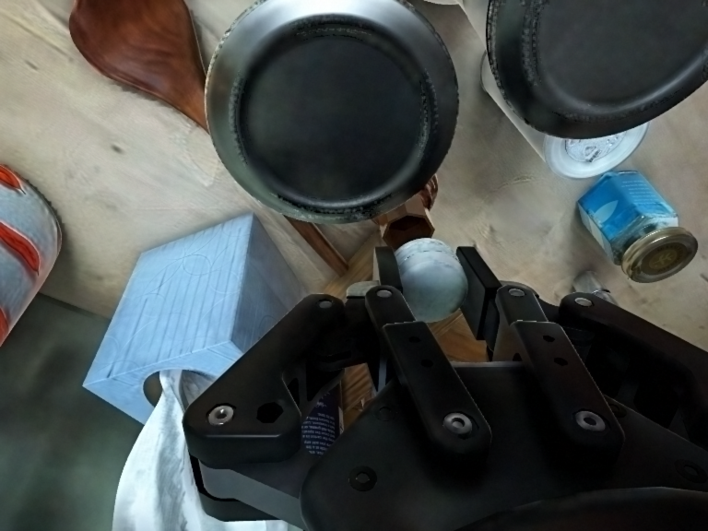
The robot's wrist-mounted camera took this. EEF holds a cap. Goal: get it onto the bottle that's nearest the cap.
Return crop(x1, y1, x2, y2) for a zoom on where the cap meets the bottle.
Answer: crop(320, 170, 480, 330)
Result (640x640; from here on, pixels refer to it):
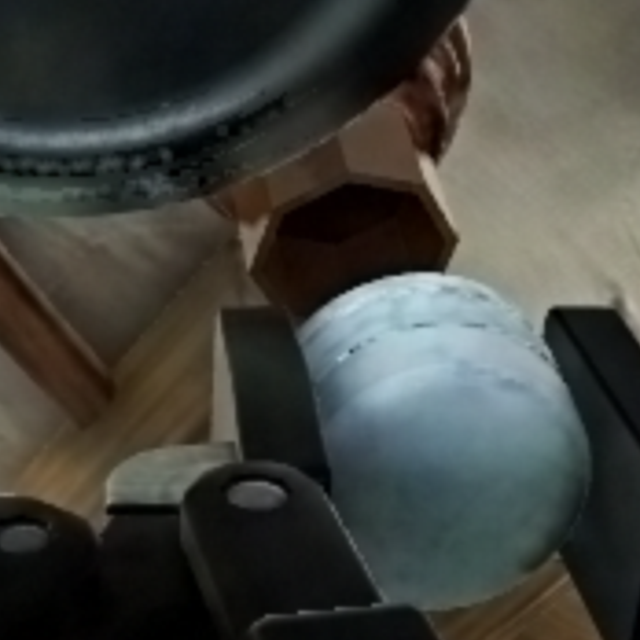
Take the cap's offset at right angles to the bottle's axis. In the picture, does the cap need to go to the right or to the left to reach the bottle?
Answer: It needs to go to the left.
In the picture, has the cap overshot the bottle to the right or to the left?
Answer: It has overshot to the right.
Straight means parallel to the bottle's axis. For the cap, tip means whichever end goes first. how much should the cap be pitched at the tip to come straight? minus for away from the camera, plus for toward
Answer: +14°
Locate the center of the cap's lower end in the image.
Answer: [410, 397]
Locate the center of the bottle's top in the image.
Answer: [353, 256]
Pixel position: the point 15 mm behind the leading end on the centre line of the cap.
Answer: [438, 473]
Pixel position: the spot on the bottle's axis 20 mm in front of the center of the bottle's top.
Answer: [384, 372]
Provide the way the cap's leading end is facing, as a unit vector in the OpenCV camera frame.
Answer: [-0.04, -0.48, 0.88]
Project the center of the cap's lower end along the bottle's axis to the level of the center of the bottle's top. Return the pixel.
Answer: [369, 252]
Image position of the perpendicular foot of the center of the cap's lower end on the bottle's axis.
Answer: [392, 402]
